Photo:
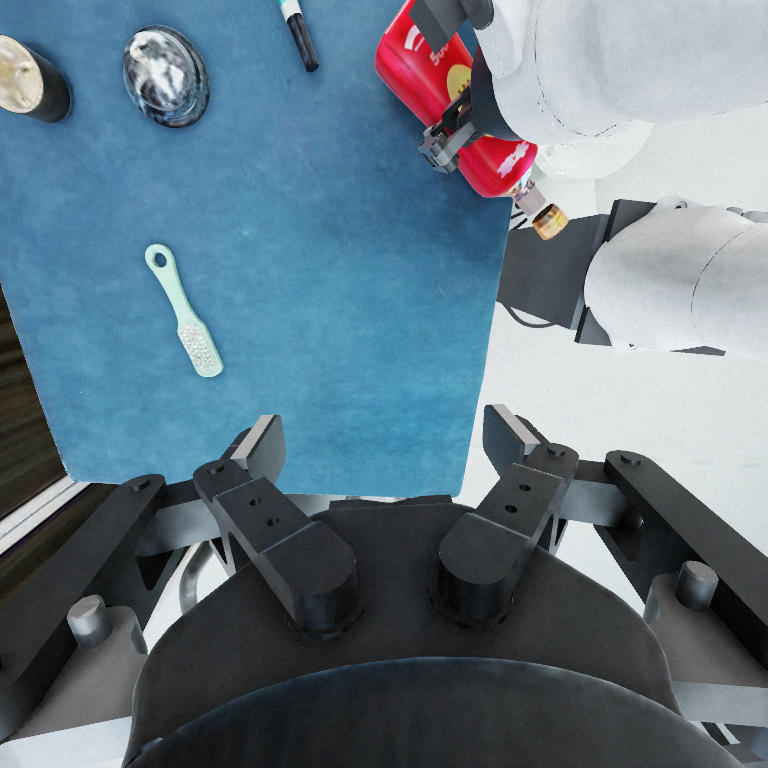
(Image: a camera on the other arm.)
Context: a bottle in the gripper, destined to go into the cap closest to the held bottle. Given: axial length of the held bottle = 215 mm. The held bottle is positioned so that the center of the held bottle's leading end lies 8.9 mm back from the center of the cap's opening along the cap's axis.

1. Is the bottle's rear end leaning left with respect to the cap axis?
No

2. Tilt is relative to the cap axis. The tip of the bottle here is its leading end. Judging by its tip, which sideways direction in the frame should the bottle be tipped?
Right

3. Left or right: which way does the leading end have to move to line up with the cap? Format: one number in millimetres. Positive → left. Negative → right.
-1.2

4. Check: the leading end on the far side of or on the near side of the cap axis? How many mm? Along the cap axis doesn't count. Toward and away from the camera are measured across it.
Can't tell exactly from this view: somewhere between 11.0 mm to the near side and 9.0 mm to the far side. I'd look again from closer, or from another side.

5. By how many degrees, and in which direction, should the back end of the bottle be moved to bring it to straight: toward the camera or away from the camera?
4.1°, away from the camera

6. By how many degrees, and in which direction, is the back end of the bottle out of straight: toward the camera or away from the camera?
4.1°, toward the camera
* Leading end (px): [536, 207]
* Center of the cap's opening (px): [542, 213]
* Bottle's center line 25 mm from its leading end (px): [522, 190]
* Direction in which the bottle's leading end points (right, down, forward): [0.73, 0.60, 0.32]
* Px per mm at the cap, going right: 1.1
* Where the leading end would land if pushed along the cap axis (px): [541, 213]
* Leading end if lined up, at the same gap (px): [537, 207]
